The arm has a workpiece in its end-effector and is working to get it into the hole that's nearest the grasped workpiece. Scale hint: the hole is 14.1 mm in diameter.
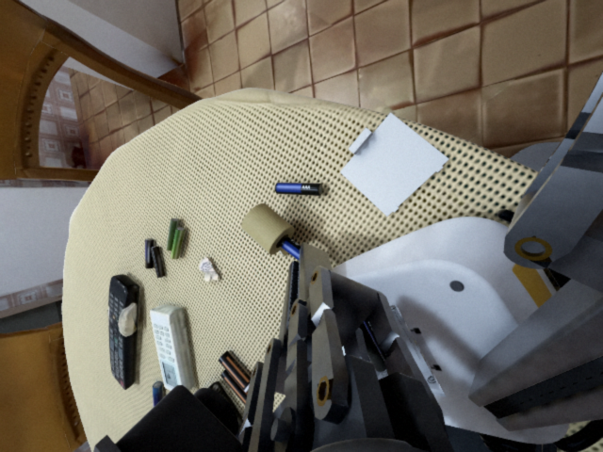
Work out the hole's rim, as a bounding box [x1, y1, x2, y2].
[276, 234, 288, 248]
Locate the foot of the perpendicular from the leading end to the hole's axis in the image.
[283, 242]
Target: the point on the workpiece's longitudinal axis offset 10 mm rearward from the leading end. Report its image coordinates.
[293, 248]
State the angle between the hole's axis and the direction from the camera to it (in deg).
72°
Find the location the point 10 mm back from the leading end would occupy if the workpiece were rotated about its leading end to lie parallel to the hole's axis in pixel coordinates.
[293, 249]
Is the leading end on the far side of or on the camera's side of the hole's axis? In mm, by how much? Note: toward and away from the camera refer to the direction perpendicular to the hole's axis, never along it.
Hard to tell from this view: somewhere between 5.0 mm to the camera's side and 7.0 mm to the far side. A closer look or another angle would help.
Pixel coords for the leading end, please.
[284, 241]
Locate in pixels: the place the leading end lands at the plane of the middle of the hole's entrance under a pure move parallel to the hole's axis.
[282, 240]
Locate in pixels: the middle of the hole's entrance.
[282, 241]
